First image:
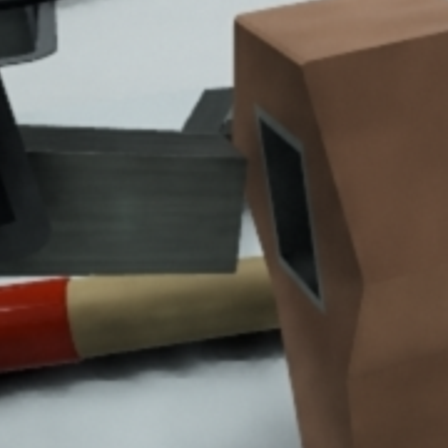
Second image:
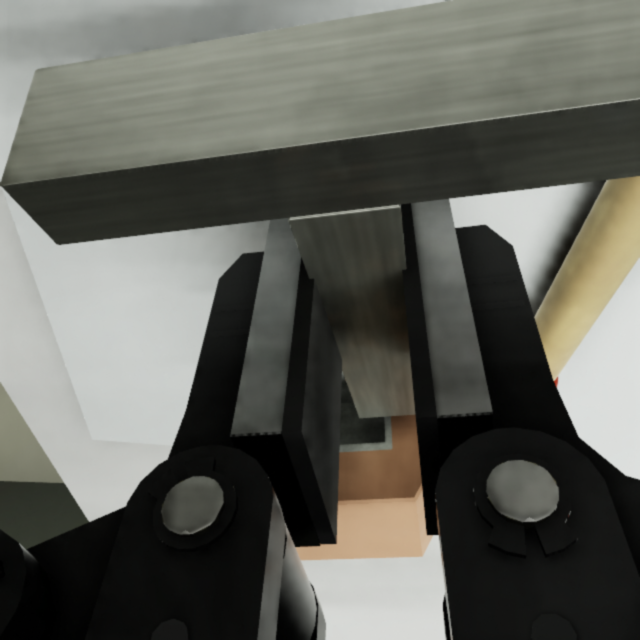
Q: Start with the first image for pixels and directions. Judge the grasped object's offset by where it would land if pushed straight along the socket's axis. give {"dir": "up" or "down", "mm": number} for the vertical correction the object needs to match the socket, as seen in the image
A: {"dir": "down", "mm": 2.5}

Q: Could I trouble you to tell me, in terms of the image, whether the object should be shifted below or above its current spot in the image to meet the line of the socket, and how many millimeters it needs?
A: Below, 2.5 mm

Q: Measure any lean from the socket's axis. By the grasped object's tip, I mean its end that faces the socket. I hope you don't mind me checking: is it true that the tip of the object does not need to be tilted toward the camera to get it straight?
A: No

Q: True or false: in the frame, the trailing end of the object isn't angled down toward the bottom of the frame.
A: True

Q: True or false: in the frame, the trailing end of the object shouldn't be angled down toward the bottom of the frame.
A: False

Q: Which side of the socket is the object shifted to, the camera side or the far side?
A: The far side, 8.2 mm.

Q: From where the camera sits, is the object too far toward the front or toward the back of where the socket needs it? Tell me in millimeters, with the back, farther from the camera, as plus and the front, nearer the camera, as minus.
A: +8.2 mm
